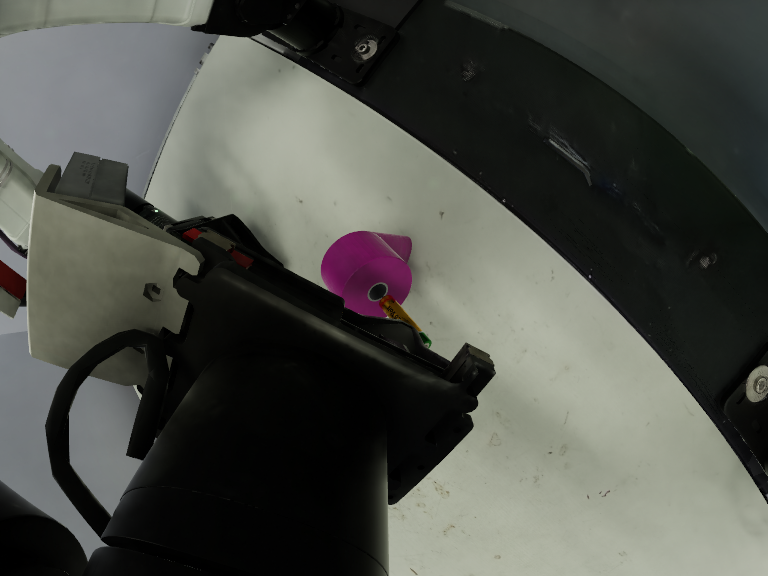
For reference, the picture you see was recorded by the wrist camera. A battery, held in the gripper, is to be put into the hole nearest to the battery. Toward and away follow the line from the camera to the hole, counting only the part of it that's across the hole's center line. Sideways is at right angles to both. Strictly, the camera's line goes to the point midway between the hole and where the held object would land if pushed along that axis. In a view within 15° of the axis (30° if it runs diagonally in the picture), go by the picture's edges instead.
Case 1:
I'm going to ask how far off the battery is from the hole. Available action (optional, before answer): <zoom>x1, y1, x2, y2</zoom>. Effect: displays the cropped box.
<zoom>320, 250, 420, 350</zoom>
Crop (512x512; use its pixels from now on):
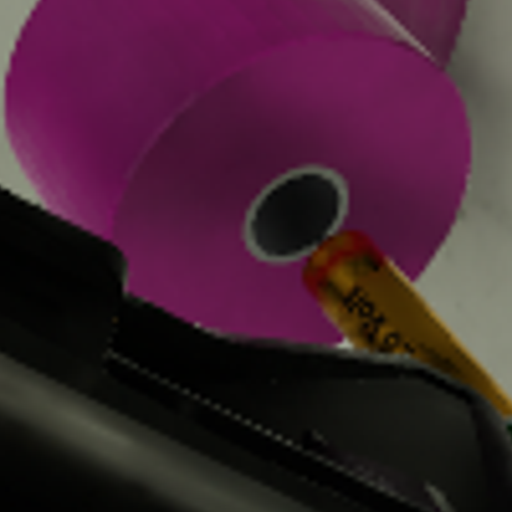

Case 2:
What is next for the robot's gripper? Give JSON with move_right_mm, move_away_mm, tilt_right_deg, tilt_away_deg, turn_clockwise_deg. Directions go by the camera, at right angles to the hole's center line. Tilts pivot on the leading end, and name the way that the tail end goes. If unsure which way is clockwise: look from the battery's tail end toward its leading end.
{"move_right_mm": -0.3, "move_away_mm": 0.1, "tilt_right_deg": -1, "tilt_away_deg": -4, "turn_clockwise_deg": 0}
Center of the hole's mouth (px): (296, 215)
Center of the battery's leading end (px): (336, 260)
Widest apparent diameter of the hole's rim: 98 px
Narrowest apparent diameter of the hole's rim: 68 px
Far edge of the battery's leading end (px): (352, 280)
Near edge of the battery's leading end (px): (319, 240)
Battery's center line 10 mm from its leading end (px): (379, 311)
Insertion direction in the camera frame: [-0.46, -0.55, 0.69]
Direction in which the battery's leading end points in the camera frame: [-0.50, -0.58, 0.64]
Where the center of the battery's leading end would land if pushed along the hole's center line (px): (298, 213)
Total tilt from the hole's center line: 4.0 deg
